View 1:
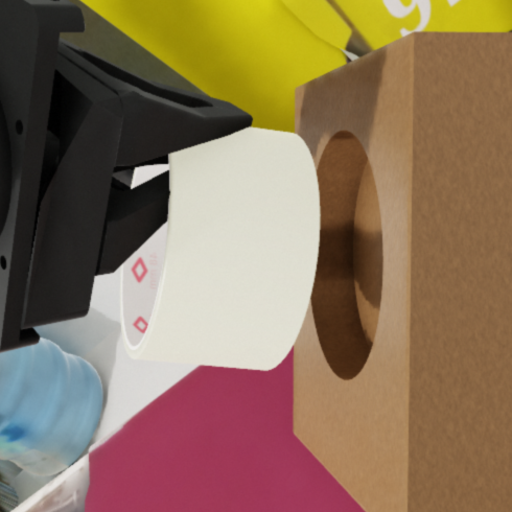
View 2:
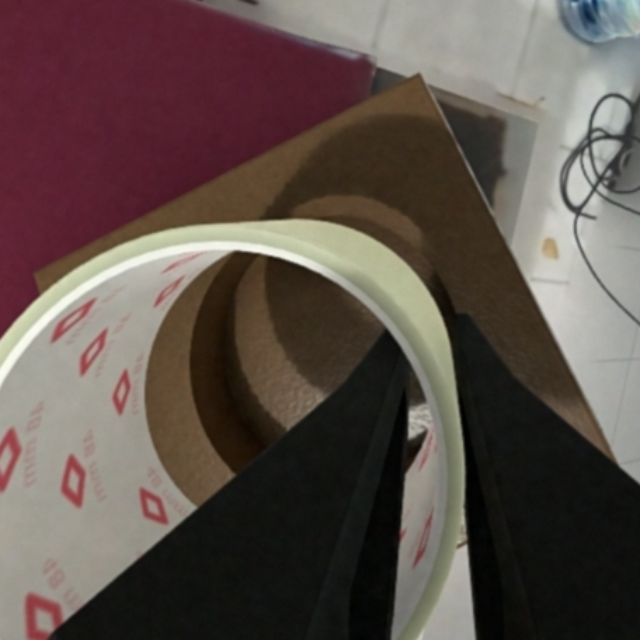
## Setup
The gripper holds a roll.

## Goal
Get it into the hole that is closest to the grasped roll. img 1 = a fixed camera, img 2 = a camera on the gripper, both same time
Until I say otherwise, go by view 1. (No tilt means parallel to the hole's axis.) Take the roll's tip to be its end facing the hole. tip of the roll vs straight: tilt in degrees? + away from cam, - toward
+6°
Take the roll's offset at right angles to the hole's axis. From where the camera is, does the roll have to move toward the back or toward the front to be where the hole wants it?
back
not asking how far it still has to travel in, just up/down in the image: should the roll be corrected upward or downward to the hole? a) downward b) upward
a
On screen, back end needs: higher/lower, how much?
Lower, 7°
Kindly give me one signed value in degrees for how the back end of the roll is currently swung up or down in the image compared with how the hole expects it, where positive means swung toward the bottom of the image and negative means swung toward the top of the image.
-7°
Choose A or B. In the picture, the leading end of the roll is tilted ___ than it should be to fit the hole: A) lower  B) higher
A
